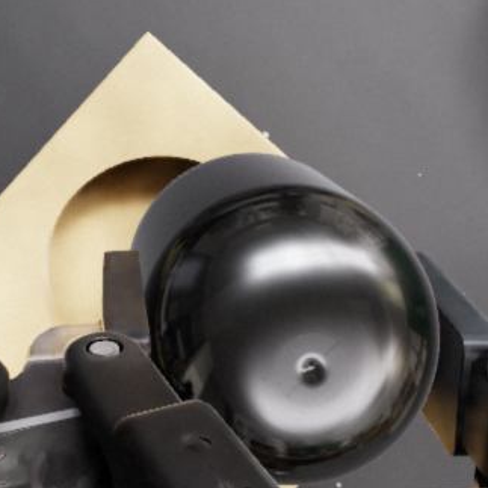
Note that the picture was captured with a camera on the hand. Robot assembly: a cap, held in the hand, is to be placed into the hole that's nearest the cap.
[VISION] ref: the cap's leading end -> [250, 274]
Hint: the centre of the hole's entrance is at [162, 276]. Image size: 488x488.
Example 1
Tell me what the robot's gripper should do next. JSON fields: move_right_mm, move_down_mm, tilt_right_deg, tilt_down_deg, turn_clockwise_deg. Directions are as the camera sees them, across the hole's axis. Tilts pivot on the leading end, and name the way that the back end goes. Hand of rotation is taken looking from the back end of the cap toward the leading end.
{"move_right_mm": -18.6, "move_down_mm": 2.6, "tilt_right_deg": -3, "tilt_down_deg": -4, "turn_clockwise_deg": 0}

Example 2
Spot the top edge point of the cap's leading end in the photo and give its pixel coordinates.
[251, 152]

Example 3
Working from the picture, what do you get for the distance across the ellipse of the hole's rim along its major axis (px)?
241 px

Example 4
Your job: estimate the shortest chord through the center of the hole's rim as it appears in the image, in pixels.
238 px

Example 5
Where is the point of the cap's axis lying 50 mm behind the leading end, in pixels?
[308, 364]

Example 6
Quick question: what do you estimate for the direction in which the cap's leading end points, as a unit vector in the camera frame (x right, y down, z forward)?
[-0.03, -0.07, 1.00]

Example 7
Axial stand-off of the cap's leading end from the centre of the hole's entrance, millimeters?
Can't tell exactly from nearly end-on: probably 0 to 19 mm. A side view would settle it.

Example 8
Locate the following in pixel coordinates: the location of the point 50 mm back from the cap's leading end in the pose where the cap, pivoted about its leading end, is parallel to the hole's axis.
[293, 342]

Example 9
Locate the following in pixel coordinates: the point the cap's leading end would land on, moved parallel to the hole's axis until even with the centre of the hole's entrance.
[243, 264]
